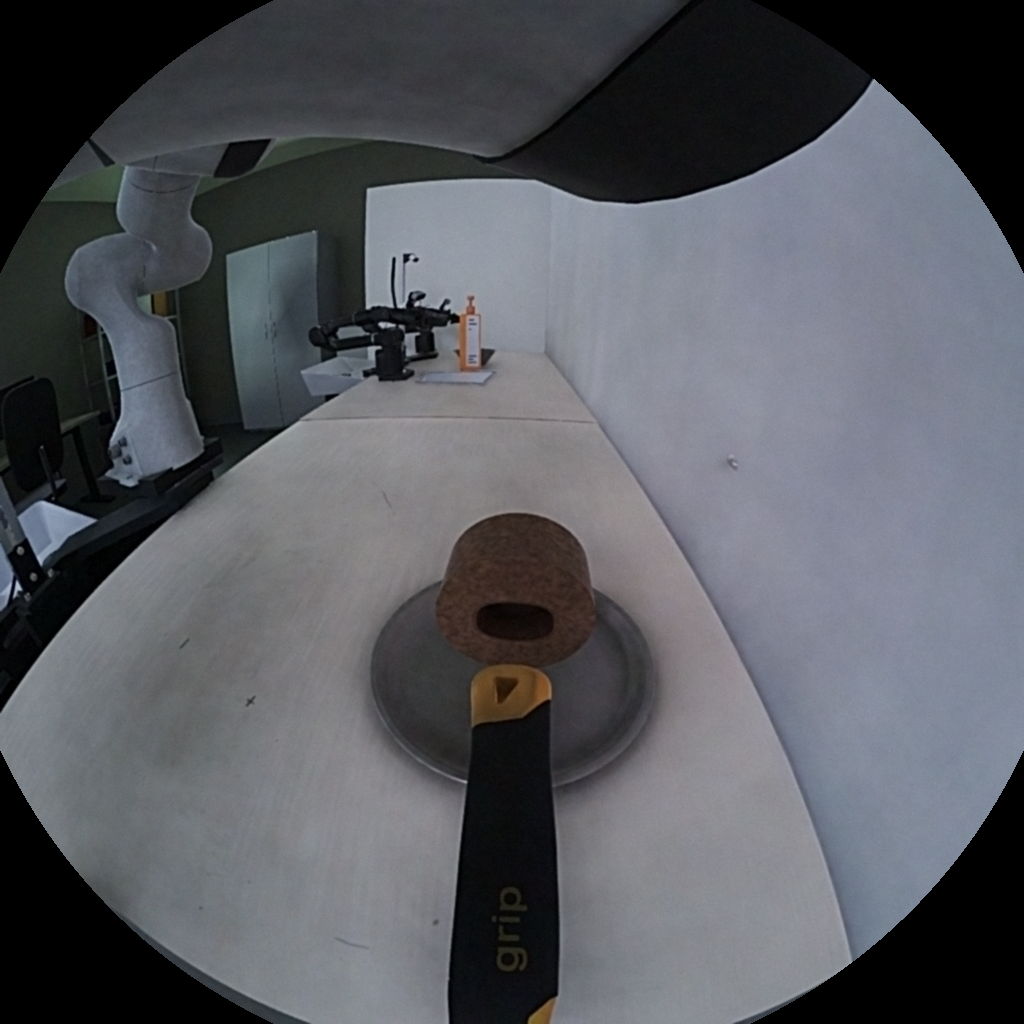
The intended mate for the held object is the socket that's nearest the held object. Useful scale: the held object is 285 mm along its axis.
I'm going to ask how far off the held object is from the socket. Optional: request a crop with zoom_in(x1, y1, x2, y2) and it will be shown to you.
zoom_in(320, 580, 740, 1000)
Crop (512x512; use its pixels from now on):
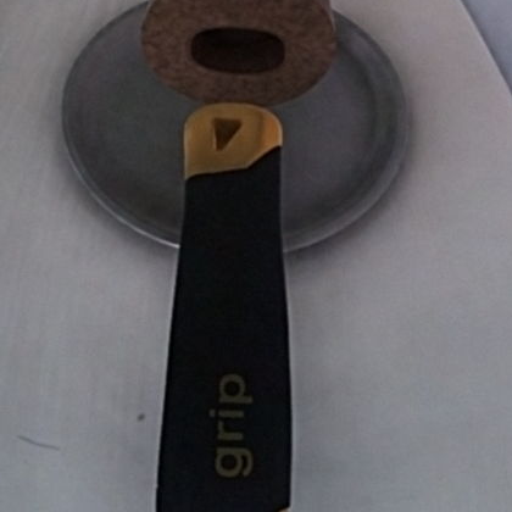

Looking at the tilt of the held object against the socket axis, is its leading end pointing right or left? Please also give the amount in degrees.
left, 1°

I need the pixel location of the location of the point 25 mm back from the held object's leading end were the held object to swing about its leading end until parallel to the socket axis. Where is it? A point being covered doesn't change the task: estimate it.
(229, 171)

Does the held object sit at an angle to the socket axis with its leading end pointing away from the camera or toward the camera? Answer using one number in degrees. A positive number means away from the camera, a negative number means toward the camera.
+6

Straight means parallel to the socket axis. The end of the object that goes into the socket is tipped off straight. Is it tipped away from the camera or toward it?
away

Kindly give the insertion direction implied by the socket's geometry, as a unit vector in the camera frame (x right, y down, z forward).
[0.05, -0.49, 0.87]

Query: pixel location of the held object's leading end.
(233, 117)

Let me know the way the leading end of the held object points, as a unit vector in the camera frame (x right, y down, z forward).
[0.03, -0.40, 0.92]

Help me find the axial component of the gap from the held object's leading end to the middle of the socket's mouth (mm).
29.3 mm

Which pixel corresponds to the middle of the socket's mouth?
(237, 51)

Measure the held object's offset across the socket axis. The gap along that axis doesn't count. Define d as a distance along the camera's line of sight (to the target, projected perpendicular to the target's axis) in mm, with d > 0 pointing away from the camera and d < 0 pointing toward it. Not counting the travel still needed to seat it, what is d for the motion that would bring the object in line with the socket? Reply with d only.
-7.7

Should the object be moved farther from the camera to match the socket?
No
